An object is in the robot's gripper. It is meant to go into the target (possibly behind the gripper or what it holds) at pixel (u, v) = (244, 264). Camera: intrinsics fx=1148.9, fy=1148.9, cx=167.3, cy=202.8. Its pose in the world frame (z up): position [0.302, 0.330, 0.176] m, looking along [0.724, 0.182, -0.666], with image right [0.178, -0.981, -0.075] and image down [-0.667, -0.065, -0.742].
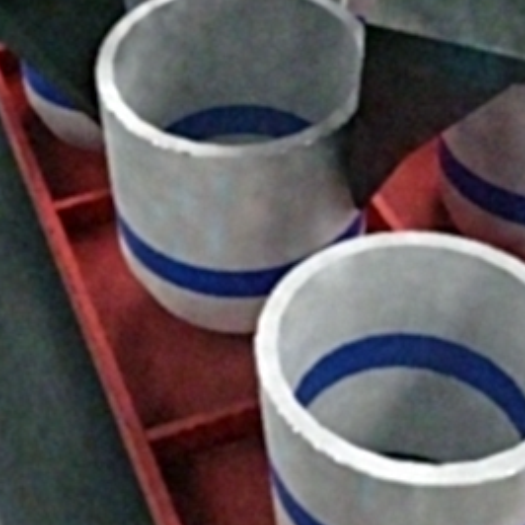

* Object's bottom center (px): (241, 251)
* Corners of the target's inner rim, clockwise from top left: (54, 209), (323, 134), (465, 328), (142, 431)
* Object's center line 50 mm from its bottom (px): (236, 90)
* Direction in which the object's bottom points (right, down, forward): [0.07, 0.69, 0.72]
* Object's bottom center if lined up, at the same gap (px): (244, 248)
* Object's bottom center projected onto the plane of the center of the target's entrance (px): (242, 267)

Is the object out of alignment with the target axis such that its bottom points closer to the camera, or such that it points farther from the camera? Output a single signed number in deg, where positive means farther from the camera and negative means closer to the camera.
4

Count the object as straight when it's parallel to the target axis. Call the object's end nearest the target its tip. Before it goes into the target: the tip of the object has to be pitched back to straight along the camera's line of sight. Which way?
Toward the lens

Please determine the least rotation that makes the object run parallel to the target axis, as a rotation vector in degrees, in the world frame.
[-1, 4, 0]

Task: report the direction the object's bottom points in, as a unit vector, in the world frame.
[0.07, 0.02, -1.00]

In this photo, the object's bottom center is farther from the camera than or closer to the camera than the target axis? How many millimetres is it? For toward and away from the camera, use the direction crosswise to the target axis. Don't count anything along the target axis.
Closer, 1.0 mm

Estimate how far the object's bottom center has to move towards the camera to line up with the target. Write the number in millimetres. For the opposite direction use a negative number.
-1.0

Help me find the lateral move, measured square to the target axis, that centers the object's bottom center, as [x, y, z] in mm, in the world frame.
[1.0, -0.4, 0.0]

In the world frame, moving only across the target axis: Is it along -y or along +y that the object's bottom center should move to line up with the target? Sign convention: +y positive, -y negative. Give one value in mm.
-0.4
